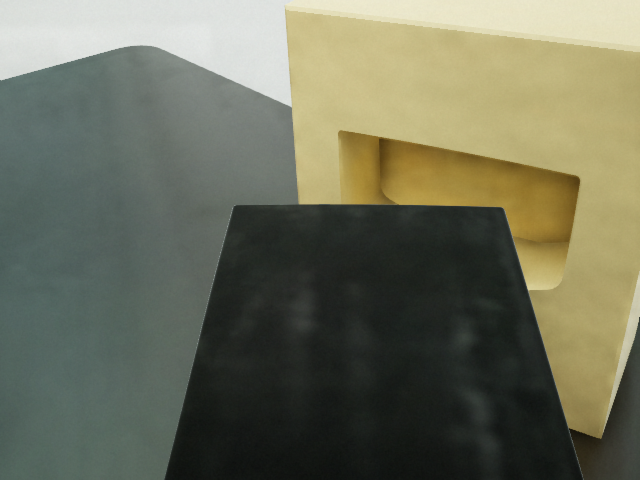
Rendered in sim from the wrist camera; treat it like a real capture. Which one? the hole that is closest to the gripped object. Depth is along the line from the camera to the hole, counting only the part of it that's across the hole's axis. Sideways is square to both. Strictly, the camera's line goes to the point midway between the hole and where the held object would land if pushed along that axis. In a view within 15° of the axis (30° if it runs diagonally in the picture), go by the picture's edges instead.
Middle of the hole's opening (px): (446, 213)
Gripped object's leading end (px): (366, 262)
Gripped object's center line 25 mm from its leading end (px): (366, 345)
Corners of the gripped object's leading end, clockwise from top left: (232, 201), (504, 202), (489, 319), (244, 316)
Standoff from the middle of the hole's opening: 27.7 mm
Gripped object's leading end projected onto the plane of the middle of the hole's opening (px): (419, 201)
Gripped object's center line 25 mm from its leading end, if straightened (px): (305, 332)
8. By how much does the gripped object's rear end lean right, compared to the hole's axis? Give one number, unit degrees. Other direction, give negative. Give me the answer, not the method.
23
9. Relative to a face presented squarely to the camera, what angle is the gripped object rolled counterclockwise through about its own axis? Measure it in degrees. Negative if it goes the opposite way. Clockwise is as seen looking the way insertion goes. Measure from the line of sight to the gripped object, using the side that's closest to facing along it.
0
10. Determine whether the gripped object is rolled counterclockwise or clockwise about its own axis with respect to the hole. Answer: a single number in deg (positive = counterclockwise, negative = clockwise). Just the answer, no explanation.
-2
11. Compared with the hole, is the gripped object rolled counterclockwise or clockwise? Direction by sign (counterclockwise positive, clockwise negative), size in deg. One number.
-2
